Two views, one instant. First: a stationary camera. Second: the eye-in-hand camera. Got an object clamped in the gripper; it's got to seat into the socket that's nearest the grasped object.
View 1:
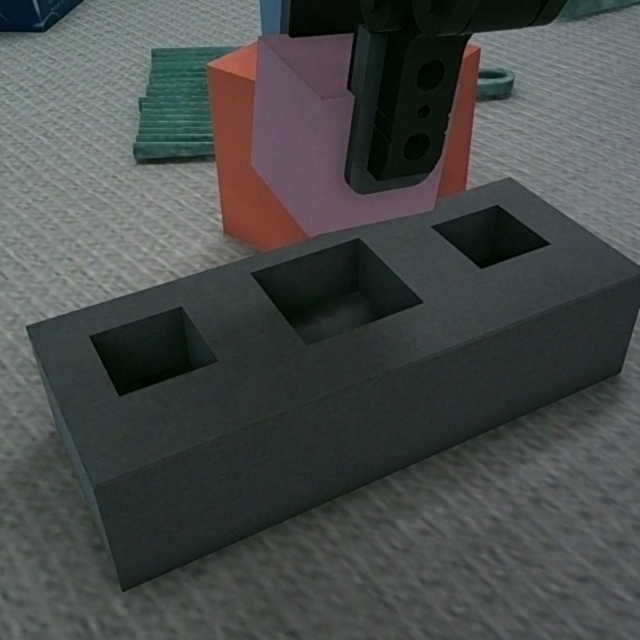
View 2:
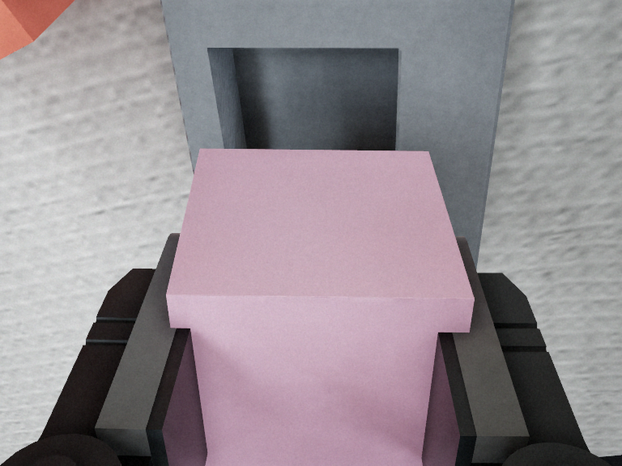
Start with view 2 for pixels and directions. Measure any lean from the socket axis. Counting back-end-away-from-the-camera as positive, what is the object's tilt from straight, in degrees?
-6 degrees

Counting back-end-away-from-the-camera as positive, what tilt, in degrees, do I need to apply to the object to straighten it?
6 degrees

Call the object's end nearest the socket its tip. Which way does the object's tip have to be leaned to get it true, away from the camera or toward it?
Toward

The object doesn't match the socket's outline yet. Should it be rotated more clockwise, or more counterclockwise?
It should be rotated more counterclockwise.

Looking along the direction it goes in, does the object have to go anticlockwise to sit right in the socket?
Yes

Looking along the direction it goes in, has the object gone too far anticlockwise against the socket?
No

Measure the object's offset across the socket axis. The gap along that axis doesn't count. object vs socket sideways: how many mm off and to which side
4.3 mm, right

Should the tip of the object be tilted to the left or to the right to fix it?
The tip should be tilted to the right.

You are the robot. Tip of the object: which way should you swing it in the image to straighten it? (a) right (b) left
a
